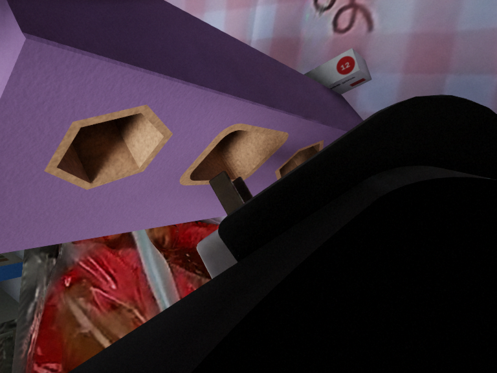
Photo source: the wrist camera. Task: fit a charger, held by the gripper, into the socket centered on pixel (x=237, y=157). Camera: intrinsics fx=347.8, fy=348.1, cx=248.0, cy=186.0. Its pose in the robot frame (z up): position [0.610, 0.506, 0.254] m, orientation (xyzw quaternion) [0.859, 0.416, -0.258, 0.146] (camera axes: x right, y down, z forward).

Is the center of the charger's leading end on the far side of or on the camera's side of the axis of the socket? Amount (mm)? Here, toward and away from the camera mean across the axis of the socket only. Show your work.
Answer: Leading end at (225, 178), socket at (237, 157)
Gap along the axis ≈ 12.9 mm
Pushed straight in, it lands at (205, 147)
Its miss has a component of 26.1 px towards the camera
Scale that way ≈ 1.24 px/mm
Offset = 26.1 / 1.24 = 21.0 mm
Answer: 21.0 mm to the camera's side
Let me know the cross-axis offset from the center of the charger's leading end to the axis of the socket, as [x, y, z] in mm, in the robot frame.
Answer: [0.0, -4.1, -22.0]
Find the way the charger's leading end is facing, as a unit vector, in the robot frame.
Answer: [-1.00, 0.05, 0.02]
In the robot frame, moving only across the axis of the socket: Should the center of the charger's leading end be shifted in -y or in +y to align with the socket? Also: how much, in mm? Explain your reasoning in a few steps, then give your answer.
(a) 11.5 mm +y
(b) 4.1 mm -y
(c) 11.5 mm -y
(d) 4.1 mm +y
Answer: Move right ≈ 7.4 mm, along [0.00, 0.87, -0.50]
Move away from the camera ≈ 21.1 mm, along [0.00, -0.50, -0.87]
y: 7.4 × 0.87 + 21.1 × -0.5 = -4.1 mm
Answer: b
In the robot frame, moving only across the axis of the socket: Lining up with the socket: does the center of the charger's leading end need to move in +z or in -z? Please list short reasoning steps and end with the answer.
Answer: Move right ≈ 7.4 mm, along [0.00, 0.87, -0.50]
Move away from the camera ≈ 21.1 mm, along [0.00, -0.50, -0.87]
z: 7.4 × -0.5 + 21.1 × -0.87 = -22.1 mm
Answer: -z
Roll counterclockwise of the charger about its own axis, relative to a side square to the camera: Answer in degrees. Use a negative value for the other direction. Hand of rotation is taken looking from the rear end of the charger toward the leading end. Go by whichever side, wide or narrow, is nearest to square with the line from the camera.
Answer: 17
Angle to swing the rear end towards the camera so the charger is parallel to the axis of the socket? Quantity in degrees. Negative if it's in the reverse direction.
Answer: 2
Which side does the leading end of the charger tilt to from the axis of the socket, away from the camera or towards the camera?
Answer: Towards
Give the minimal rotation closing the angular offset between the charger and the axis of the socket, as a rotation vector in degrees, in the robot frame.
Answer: [0, -1, 3]
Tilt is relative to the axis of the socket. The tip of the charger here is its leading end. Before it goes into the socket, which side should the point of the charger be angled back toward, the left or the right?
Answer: It should be angled back toward the left.
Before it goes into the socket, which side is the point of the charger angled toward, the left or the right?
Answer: It's angled toward the right.
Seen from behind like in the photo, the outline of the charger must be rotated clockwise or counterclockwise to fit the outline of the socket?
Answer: counterclockwise
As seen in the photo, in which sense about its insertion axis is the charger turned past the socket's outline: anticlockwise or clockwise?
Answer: clockwise
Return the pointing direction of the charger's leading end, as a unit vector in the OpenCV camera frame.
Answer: [-0.49, -0.82, 0.28]
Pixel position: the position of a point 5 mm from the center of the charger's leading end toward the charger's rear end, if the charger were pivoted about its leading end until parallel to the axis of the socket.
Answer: (233, 191)
